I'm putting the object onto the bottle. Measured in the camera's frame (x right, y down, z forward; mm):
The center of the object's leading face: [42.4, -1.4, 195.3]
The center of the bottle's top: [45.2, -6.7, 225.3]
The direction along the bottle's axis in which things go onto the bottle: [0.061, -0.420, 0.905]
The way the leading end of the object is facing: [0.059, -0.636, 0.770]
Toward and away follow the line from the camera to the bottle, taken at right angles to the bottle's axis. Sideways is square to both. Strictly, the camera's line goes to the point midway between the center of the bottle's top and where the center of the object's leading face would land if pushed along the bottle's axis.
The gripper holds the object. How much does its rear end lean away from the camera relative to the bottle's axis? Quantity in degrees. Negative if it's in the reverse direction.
14
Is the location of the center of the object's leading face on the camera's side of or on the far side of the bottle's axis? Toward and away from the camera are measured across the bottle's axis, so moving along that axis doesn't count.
Camera's side
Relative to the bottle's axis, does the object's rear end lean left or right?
Left
